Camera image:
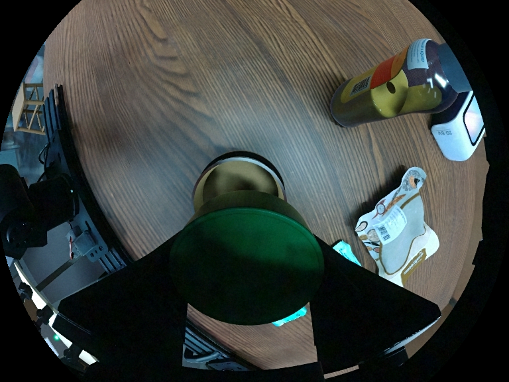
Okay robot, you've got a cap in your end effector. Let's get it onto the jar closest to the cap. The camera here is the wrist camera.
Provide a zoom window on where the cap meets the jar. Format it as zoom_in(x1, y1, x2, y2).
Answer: zoom_in(160, 120, 370, 330)
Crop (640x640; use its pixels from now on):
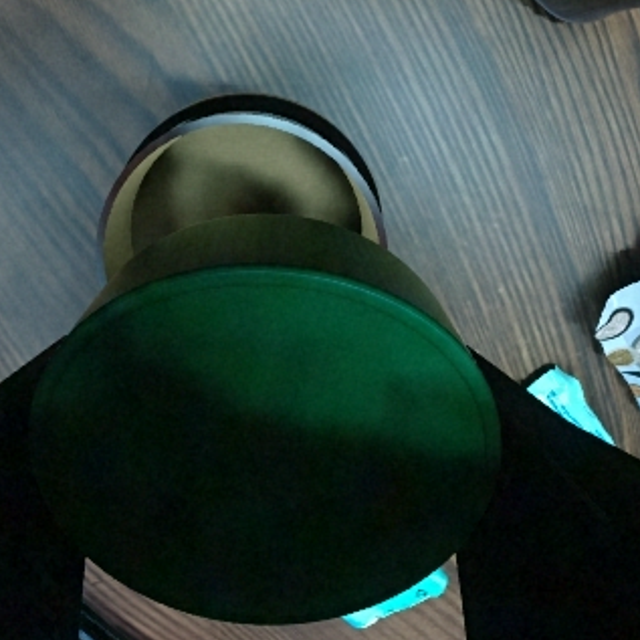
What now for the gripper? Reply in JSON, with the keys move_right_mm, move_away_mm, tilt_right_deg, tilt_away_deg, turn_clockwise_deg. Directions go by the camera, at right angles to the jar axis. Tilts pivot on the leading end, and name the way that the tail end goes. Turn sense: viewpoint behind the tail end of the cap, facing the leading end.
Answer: {"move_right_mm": -7.0, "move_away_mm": -17.7, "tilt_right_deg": 1, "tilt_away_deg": -1, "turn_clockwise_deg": 0}
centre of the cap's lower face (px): (266, 406)
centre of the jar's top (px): (239, 266)
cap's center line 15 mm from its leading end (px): (264, 460)
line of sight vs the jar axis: 18 deg
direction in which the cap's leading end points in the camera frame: [-0.01, -0.23, 0.97]
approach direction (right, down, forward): [-0.03, -0.22, 0.97]
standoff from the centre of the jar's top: 21.9 mm
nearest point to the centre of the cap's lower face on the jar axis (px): (231, 308)
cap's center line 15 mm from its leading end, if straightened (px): (266, 459)
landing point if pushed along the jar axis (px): (267, 349)
